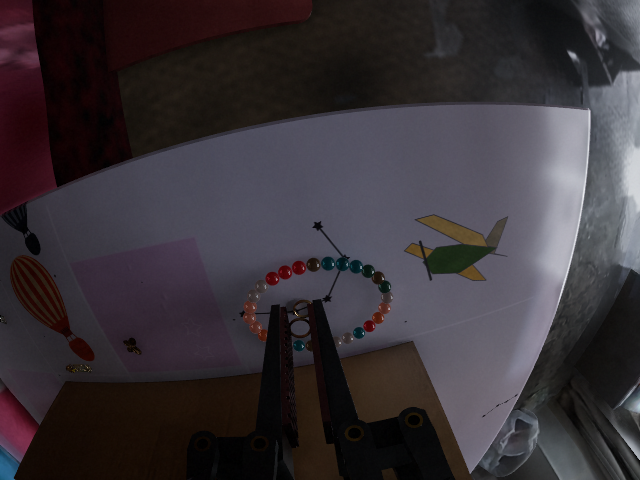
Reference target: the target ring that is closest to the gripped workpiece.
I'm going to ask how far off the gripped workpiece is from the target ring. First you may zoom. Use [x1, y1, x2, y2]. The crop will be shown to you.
[250, 270, 350, 370]
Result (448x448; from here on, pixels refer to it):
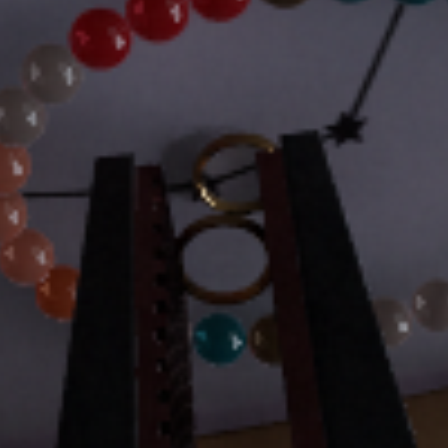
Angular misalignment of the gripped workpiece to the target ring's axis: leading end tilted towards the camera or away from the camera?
away
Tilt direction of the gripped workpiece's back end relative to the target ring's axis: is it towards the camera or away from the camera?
towards
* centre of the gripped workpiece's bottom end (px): (221, 256)
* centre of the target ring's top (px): (243, 181)
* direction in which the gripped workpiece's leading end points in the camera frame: [-0.09, -0.27, 0.96]
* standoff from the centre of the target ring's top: 16.0 mm
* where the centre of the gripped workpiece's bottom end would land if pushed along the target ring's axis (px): (214, 179)
